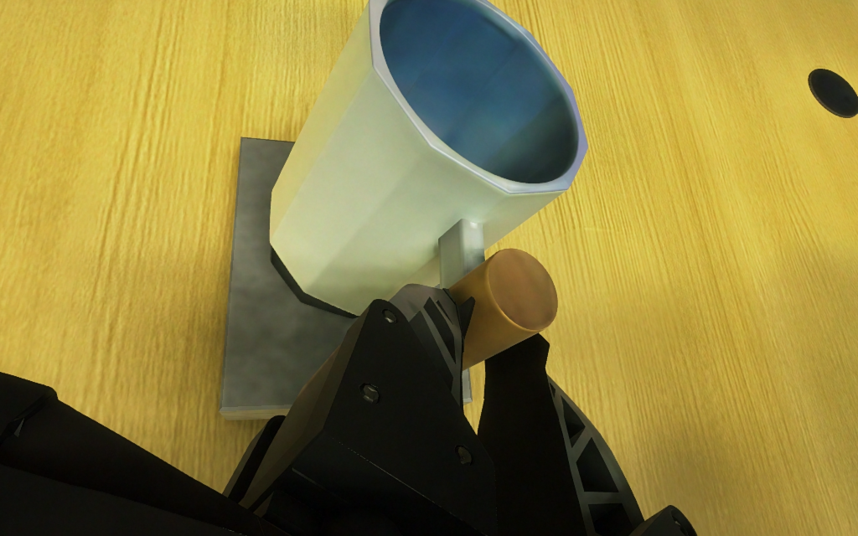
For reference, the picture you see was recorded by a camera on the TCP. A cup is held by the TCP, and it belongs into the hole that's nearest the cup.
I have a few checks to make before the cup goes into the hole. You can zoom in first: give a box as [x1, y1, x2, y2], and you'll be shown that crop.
[80, 0, 580, 500]
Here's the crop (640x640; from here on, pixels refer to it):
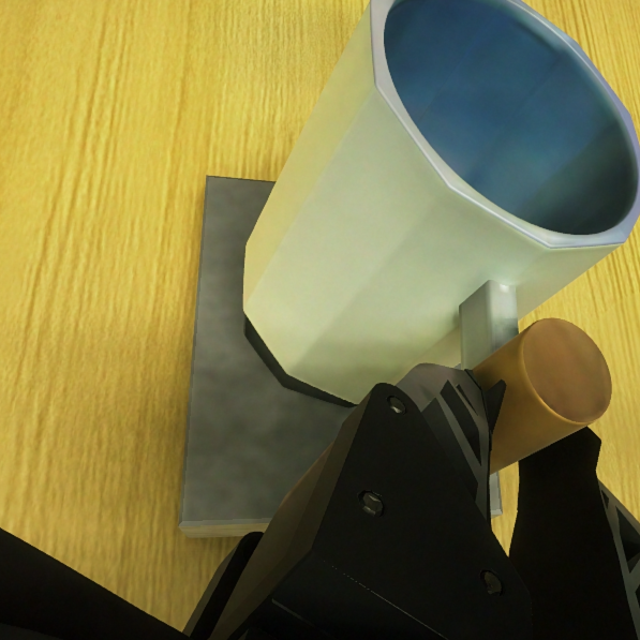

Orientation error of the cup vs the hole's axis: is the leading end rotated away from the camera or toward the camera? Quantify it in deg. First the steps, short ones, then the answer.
Leading end at (352, 299)
50 mm back along its center line: (418, 222)
If it were straight, that would be at (374, 224)
The difference has a component of 19.0 px away from the camera
At about 2.81 px/mm, that's 19.0 / 2.81 = 6.8 mm
Its rear end leans asin(6.8 / 50) = 8° that way, so its leading end points toward the camera
Final answer: Toward, 8 degrees

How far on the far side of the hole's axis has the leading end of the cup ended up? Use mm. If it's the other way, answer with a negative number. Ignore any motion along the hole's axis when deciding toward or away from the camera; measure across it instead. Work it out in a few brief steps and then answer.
Leading end at (352, 299), hole at (348, 308)
Gap along the axis ≈ 37.0 mm
Pushed straight in, it lands at (341, 338)
Its miss has a component of 30.0 px toward the camera
Scale that way ≈ 2.19 px/mm
Offset = 30.0 / 2.19 = 13.7 mm
Final answer: -13.7

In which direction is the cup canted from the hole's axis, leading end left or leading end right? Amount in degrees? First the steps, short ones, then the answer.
Leading end at (352, 299)
50 mm back along its center line: (418, 222)
If it were straight, that would be at (374, 224)
The difference has a component of 42.7 px right
At about 3.38 px/mm, that's 42.7 / 3.38 = 12.6 mm
Its rear end leans asin(12.6 / 50) = 15° that way, so its leading end points left
Final answer: Left, 15 degrees

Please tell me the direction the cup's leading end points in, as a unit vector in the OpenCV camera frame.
[-0.51, 0.41, 0.76]

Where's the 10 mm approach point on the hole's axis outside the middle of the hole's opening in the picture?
(351, 298)

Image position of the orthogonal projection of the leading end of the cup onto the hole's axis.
(360, 266)
